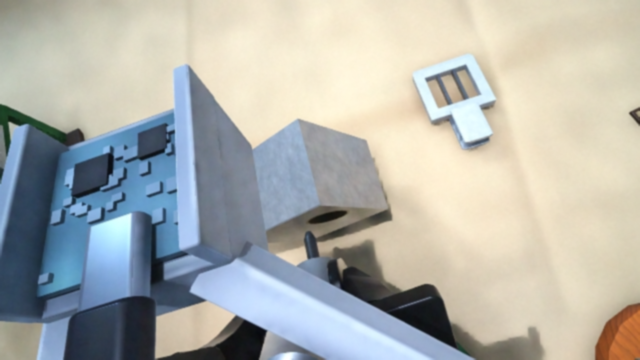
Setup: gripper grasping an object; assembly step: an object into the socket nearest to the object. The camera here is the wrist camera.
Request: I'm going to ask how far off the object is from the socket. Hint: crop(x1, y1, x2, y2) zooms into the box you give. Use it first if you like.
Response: crop(230, 170, 370, 310)
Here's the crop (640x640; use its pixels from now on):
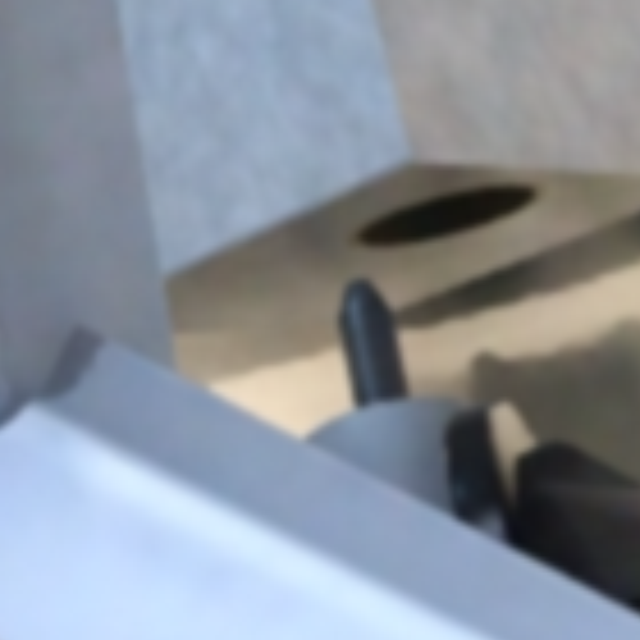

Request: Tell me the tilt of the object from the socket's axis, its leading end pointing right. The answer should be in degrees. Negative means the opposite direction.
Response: 1

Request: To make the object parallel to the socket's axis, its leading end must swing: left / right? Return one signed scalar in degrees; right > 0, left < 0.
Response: -1

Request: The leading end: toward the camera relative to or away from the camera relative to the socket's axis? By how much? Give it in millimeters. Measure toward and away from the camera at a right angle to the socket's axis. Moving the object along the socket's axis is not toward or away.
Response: Unclear from this view: somewhere between 12 mm toward and 1 mm toward. I'd look again from closer, or from another side.

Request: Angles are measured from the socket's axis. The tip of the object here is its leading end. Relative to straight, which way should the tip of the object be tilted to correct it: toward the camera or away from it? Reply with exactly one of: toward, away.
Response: toward

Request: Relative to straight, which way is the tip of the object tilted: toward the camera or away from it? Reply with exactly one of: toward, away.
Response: away

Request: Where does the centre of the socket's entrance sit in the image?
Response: (447, 216)

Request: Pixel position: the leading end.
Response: (357, 283)

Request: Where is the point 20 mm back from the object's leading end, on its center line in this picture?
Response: (394, 457)

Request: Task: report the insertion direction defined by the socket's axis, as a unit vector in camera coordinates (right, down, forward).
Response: [-0.24, -0.92, 0.31]

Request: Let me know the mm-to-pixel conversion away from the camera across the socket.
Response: 1.9

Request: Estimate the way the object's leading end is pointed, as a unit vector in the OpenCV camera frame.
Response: [-0.21, -0.83, 0.52]

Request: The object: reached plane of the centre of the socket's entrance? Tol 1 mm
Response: no

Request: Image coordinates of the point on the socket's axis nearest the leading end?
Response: (459, 265)

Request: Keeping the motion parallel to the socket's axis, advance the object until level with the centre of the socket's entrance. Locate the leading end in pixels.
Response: (345, 233)

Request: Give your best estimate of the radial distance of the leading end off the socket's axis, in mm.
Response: 12 mm
